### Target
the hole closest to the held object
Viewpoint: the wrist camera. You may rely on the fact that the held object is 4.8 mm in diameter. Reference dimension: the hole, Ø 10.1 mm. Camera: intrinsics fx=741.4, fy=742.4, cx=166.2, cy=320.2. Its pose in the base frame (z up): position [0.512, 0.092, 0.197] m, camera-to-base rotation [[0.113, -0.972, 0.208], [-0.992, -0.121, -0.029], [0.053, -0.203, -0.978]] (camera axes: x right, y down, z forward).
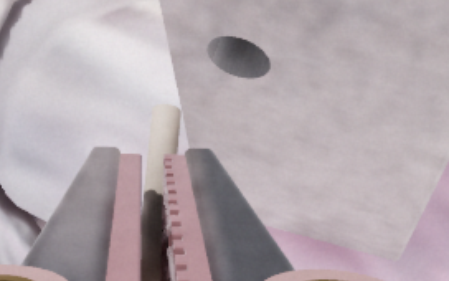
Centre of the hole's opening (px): (238, 58)
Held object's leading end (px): (166, 111)
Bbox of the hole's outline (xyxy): [206, 36, 270, 78]
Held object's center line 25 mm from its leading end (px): (152, 258)
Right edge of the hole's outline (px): (269, 70)
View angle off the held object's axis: 63.0°
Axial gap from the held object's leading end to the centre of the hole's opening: 0.0075 m
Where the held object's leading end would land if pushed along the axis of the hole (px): (181, 72)
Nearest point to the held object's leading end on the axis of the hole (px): (223, 100)
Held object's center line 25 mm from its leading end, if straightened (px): (113, 249)

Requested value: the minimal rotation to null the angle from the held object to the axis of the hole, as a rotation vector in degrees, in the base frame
[0, 1, -14]

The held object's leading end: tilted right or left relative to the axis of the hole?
Left

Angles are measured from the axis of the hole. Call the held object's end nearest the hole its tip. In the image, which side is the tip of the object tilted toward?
Left

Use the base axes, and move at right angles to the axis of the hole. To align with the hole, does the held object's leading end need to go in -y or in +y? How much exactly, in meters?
-y, 0.0083 m

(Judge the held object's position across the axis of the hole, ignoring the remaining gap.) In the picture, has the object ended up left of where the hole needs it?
Yes

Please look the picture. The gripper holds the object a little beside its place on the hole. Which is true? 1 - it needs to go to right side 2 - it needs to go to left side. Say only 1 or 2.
1

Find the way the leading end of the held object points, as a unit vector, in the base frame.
[1.00, 0.02, 0.01]

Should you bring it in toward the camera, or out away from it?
In toward the camera

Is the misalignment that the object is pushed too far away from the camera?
Yes

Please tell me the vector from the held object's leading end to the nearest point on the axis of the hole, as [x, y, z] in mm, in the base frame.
[-1.9, -8.3, 9.3]
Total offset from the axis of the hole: 0.0126 m
